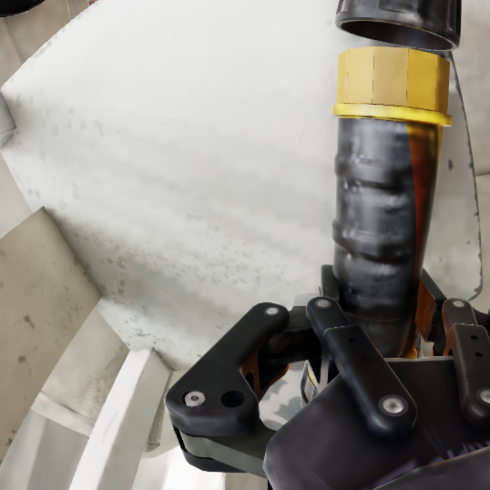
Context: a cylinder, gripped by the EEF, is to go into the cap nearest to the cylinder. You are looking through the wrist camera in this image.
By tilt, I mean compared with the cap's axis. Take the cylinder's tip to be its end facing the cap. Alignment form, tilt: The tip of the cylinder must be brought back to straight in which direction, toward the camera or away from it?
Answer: The tip must be brought back 5° toward the camera.
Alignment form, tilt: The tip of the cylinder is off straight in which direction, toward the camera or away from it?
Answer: The tip is off straight by 5° away from the camera.
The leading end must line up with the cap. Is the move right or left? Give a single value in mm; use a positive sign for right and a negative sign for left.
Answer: -1
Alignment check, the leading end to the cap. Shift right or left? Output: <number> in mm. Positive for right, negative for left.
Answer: -1
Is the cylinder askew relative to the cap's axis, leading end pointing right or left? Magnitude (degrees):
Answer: left, 7 degrees
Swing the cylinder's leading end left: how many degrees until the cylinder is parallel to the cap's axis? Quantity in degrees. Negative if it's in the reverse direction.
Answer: -7
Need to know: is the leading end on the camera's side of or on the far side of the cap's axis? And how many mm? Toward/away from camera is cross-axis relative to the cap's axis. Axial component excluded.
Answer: Unclear from this view: probably between 4 mm to the camera's side and 7 mm to the far side. I'd look again from closer, or from another side.
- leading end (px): [394, 59]
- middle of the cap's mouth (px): [396, 35]
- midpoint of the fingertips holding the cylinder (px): [370, 281]
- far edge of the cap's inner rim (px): [395, 44]
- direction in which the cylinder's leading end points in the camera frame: [0.03, -0.92, -0.38]
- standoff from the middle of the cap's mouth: 11 mm
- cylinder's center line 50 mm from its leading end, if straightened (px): [374, 171]
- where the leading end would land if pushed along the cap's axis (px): [398, 35]
